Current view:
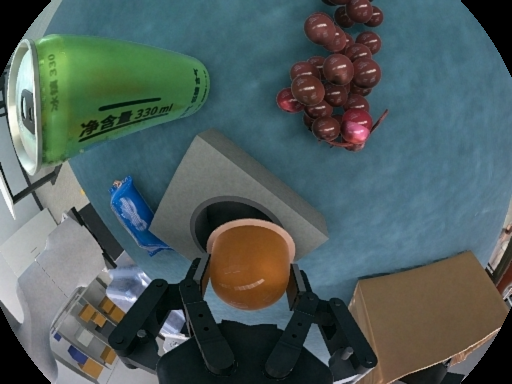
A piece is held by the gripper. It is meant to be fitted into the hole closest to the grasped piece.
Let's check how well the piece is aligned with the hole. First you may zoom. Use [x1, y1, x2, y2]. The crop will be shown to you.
[180, 140, 390, 350]
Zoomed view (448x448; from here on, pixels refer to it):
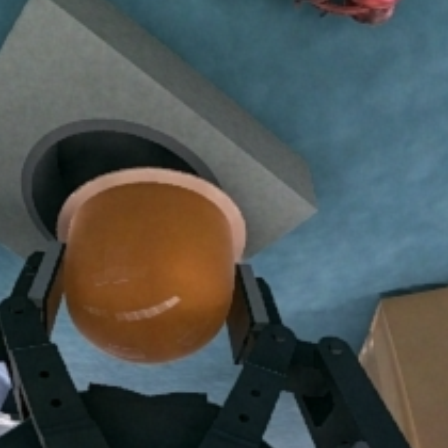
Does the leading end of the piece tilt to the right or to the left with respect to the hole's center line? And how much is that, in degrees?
left, 9°
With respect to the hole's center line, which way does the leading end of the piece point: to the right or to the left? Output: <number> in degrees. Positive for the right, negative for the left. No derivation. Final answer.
-9
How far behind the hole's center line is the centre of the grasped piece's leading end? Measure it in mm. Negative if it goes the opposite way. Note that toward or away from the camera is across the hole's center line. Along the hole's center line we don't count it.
0.8
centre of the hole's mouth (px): [119, 213]
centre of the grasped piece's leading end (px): [150, 241]
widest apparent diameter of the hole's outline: 190 px
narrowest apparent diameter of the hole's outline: 137 px
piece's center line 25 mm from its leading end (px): [148, 288]
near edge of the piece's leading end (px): [176, 170]
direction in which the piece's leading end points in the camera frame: [0.02, -0.49, 0.87]
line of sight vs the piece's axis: 48°
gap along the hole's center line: 9.9 mm
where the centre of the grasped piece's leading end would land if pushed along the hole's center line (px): [155, 225]
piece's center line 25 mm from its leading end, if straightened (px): [138, 286]
